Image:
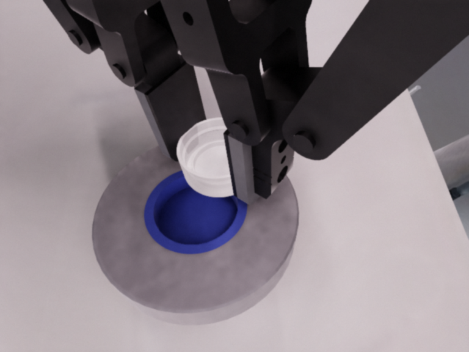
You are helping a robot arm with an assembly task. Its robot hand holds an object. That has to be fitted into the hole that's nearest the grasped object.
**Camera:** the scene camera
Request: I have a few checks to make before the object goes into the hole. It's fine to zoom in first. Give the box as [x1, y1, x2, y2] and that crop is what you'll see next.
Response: [140, 70, 340, 270]
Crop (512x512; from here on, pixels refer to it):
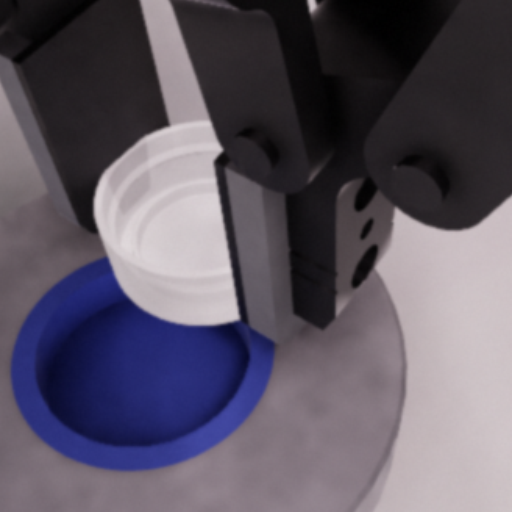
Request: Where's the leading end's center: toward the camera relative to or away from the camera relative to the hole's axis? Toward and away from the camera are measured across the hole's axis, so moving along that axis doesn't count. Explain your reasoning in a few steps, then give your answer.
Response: Leading end at (208, 248), hole at (142, 348)
Gap along the axis ≈ 2.0 mm
Pushed straight in, it lands at (209, 256)
Its miss has a component of 79.6 px away from the camera
Scale that way ≈ 5.04 px/mm
Offset = 79.6 / 5.04 = 15.8 mm
Answer: away
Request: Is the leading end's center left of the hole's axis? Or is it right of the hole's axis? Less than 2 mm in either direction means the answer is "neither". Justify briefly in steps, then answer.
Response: Leading end at (208, 248), hole at (142, 348)
Gap along the axis ≈ 2.0 mm
Pushed straight in, it lands at (209, 256)
Its miss has a component of 81.2 px right
Scale that way ≈ 6.36 px/mm
Offset = 81.2 / 6.36 = 12.8 mm
Answer: right
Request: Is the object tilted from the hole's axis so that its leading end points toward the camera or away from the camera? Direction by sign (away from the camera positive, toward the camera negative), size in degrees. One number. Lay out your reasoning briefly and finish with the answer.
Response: Leading end at (208, 248)
10 mm back along its center line: (202, 206)
If it were straight, that would be at (204, 205)
The difference has a component of 0.2 px toward the camera
At about 4.75 px/mm, that's 0.2 / 4.75 = 0.0 mm
Its back end leans asin(0.0 / 10) = 0° that way
Answer: 0
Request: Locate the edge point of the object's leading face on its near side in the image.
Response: (225, 326)
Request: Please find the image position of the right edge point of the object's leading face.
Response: (303, 230)
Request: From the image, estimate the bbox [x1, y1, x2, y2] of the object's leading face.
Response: [113, 179, 305, 328]
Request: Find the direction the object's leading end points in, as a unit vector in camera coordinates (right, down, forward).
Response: [0.07, 0.62, 0.78]
